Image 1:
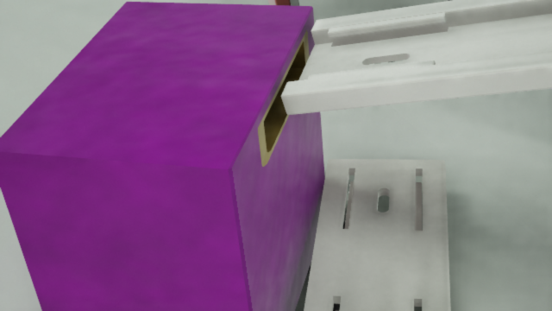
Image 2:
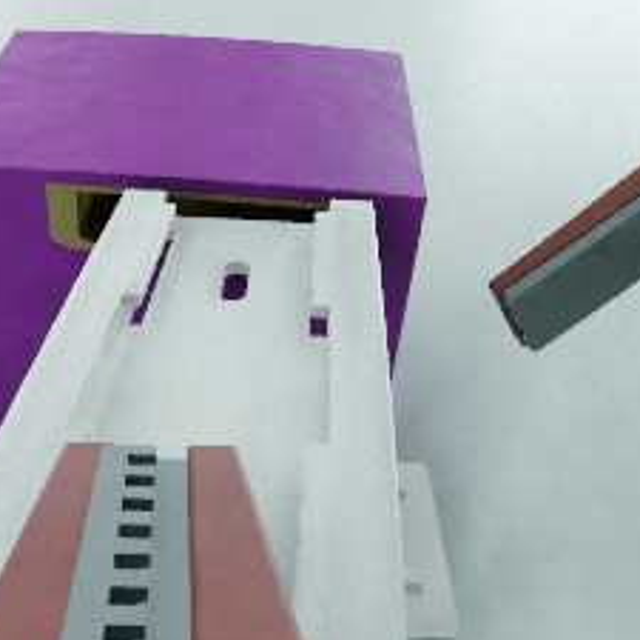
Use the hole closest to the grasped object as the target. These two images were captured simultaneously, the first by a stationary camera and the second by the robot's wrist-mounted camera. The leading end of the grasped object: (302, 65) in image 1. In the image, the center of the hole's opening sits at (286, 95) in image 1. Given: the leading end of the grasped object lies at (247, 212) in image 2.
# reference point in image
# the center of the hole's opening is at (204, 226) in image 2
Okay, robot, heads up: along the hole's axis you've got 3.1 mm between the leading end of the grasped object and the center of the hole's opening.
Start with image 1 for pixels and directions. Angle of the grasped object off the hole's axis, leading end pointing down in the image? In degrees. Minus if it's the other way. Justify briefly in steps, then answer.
Leading end at (302, 65)
50 mm back along its center line: (487, 42)
If it were straight, that would be at (489, 73)
The difference has a component of 30.3 px up in the image
At about 3.94 px/mm, that's 30.3 / 3.94 = 7.7 mm
Its rear end leans asin(7.7 / 50) = 9° that way, so its leading end points down in the image
Final answer: 9

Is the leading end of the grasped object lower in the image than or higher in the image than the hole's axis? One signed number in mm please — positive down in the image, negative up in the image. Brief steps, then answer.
Leading end at (302, 65), hole at (286, 95)
Gap along the axis ≈ 3.1 mm
Pushed straight in, it lands at (291, 64)
Its miss has a component of 31.0 px up in the image
Scale that way ≈ 3.67 px/mm
Offset = 31.0 / 3.67 = 8.4 mm
Final answer: -8.4

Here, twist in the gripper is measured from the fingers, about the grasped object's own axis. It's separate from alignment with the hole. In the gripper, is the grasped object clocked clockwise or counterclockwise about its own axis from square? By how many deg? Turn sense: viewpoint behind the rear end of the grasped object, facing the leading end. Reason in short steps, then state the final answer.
Across its leading end, its midline runs from (299, 55) to (305, 75)
Square in the fingers, that would run from (299, 54) to (305, 75)
So it's rolled about 2° counterclockwise
Final answer: 2 degrees counterclockwise

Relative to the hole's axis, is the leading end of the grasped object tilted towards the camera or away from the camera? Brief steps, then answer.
If it were straight, the grasped object would be seen about 77° from end-on
It's seen about 70° from end-on
Its rear end leans 77 - 70 = 7° towards the camera, so its leading end points away from the camera
Final answer: away

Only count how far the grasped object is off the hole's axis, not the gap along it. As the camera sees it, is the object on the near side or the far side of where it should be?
the far side

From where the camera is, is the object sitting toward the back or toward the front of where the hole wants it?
back

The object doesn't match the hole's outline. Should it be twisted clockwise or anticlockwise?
clockwise

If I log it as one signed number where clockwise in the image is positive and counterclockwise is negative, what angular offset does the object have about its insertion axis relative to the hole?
-3°

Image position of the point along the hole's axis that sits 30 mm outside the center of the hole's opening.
(396, 101)

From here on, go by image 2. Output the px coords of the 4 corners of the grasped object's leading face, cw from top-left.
(125, 189), (372, 201), (369, 238), (126, 225)

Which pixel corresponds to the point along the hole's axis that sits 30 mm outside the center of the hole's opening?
(184, 339)

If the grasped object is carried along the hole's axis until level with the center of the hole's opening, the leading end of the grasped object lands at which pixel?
(248, 202)

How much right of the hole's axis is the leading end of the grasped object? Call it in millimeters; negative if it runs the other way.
6.7
